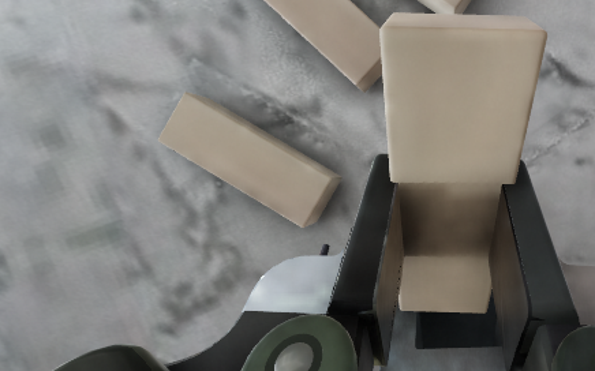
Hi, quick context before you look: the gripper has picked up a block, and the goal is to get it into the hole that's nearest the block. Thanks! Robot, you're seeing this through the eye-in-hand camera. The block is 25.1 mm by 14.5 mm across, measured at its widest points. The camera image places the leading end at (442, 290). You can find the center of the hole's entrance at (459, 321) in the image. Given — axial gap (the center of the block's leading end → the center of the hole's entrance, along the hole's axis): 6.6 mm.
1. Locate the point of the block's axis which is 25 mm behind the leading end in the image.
(446, 233)
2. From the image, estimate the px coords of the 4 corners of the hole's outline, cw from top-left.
(417, 300), (498, 297), (509, 346), (414, 349)
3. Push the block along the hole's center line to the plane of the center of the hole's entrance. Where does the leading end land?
(443, 303)
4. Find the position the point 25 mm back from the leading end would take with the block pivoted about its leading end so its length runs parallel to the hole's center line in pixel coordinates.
(440, 228)
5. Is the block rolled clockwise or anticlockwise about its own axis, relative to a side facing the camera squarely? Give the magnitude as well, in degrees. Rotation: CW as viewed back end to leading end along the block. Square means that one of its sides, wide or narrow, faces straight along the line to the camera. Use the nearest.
4 deg anticlockwise
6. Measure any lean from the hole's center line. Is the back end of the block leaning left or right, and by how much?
Right, 4°
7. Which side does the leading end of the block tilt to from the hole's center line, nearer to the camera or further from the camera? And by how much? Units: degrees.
4 deg further
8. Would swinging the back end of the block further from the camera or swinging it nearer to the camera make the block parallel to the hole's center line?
Further
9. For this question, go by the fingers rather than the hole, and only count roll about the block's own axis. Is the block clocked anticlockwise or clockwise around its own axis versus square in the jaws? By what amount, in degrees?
1 deg anticlockwise
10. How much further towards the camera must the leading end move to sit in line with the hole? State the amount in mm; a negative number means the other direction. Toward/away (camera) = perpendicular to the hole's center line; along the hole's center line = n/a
6
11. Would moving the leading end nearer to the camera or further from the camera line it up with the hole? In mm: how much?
6 mm nearer
